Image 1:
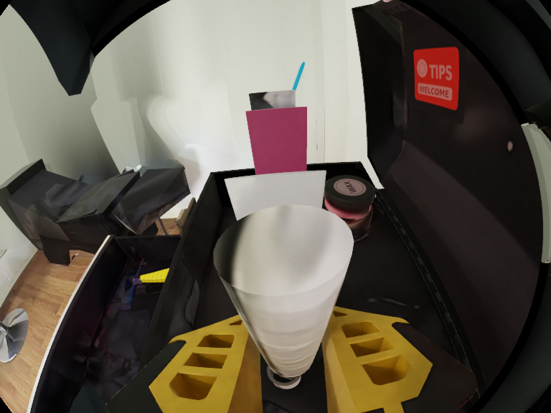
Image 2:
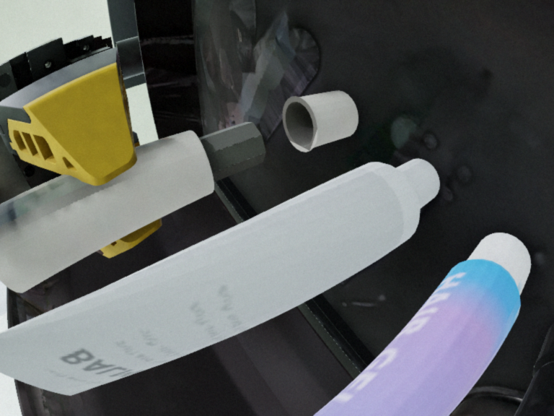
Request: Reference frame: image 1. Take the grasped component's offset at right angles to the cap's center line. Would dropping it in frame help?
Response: No
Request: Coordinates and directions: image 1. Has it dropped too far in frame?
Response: Yes
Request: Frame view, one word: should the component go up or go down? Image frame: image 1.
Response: up
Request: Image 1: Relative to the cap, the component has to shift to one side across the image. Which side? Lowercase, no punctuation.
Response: left
